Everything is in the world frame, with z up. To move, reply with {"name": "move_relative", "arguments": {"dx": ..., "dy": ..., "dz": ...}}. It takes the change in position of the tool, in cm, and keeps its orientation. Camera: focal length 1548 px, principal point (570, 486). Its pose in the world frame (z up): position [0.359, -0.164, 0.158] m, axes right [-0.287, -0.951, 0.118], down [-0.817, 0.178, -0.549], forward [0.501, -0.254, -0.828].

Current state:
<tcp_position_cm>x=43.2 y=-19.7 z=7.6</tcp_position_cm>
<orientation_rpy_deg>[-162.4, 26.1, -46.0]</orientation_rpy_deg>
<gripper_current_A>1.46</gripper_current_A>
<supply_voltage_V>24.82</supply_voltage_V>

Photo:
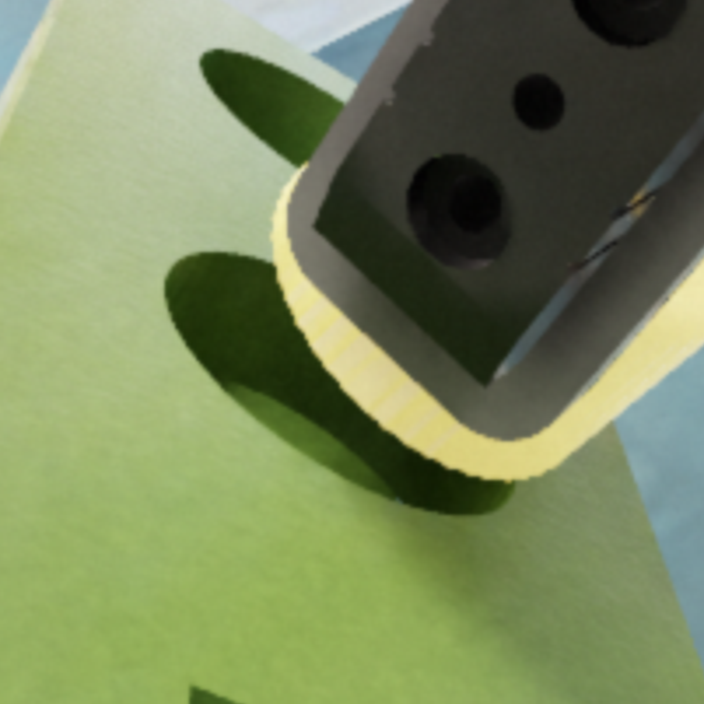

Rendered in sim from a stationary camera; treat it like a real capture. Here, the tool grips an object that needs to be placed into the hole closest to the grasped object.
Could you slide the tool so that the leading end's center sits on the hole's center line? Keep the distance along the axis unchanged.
{"name": "move_relative", "arguments": {"dx": -0.2, "dy": 0.4, "dz": 0.3}}
